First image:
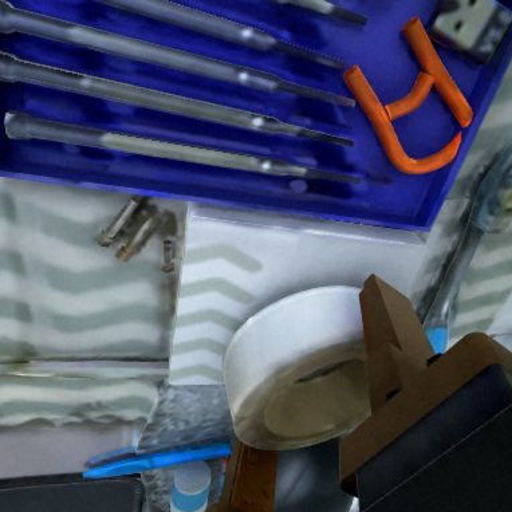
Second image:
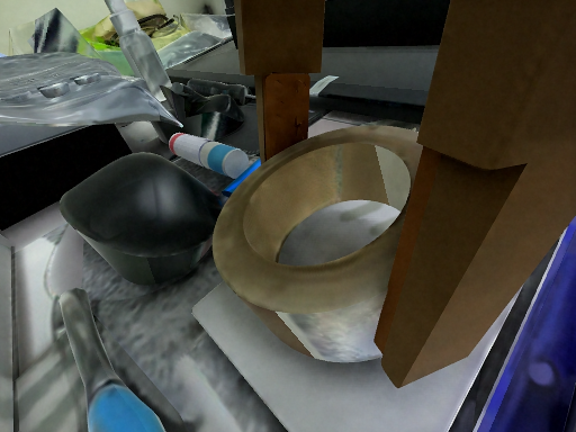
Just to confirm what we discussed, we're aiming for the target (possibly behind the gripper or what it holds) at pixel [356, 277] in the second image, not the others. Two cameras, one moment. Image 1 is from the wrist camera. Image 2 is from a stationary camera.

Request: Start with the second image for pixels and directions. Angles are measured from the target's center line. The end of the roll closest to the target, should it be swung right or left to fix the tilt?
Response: It should be swung left.
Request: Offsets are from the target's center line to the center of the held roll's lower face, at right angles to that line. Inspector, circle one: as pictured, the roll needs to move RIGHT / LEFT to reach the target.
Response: Right
